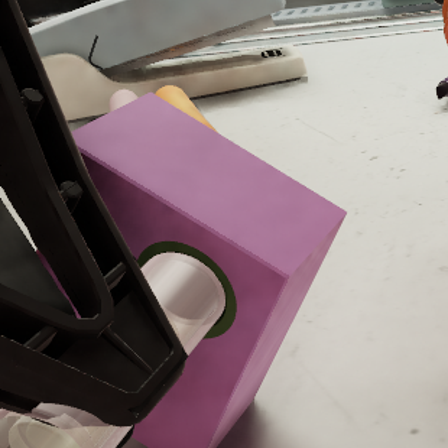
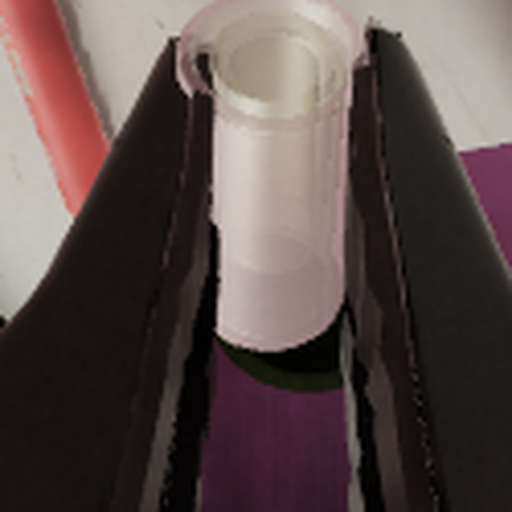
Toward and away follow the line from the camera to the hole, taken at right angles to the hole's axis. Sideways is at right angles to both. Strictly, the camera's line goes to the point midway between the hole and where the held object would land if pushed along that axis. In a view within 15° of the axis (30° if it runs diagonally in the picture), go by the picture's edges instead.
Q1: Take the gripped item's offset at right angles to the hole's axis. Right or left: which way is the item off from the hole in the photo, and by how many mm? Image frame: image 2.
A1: Left, 4 mm

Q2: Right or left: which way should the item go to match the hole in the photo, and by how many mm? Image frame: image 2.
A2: Right, 4 mm

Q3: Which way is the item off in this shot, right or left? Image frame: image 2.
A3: It's off to the left.

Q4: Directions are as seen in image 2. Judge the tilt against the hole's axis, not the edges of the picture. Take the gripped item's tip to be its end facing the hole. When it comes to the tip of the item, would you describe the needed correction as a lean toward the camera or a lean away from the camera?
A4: Away

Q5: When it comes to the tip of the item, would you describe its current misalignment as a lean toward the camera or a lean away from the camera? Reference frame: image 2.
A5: Toward

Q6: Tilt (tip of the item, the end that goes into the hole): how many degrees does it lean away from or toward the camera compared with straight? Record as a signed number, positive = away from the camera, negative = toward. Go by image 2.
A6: -5°
